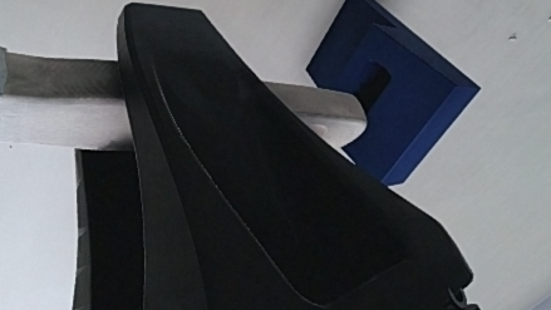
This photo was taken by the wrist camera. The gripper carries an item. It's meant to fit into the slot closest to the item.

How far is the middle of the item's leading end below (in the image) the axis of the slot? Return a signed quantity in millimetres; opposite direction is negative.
+11

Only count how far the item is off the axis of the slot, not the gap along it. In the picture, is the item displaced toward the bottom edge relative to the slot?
Yes

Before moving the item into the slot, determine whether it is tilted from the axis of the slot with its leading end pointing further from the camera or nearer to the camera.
Nearer

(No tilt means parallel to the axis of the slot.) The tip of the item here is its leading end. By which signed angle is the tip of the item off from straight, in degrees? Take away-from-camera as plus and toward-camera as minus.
-3.3°

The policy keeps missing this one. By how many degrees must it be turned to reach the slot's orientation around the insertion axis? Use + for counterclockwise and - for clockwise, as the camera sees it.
20.0°

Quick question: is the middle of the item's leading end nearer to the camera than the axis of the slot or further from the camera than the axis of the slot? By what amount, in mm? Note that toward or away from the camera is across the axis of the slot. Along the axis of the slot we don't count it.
4 mm nearer

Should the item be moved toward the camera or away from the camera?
away from the camera

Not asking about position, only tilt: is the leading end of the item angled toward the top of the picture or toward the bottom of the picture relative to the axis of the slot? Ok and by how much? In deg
4.7 degrees down

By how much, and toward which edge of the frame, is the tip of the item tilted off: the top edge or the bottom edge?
4.7° toward the bottom edge
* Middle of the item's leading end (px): x=349, y=127
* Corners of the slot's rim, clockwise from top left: x=370, y=56, x=393, y=75, x=353, y=133, x=333, y=113
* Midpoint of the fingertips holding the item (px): x=141, y=56
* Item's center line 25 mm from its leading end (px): x=292, y=122
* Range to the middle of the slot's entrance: 15.8 cm
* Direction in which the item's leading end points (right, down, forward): [0.81, 0.11, 0.58]
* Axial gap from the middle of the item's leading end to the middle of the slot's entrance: 13 mm
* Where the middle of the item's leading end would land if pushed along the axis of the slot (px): x=372, y=126
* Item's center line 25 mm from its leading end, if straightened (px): x=295, y=129
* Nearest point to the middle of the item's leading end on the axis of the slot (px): x=338, y=94
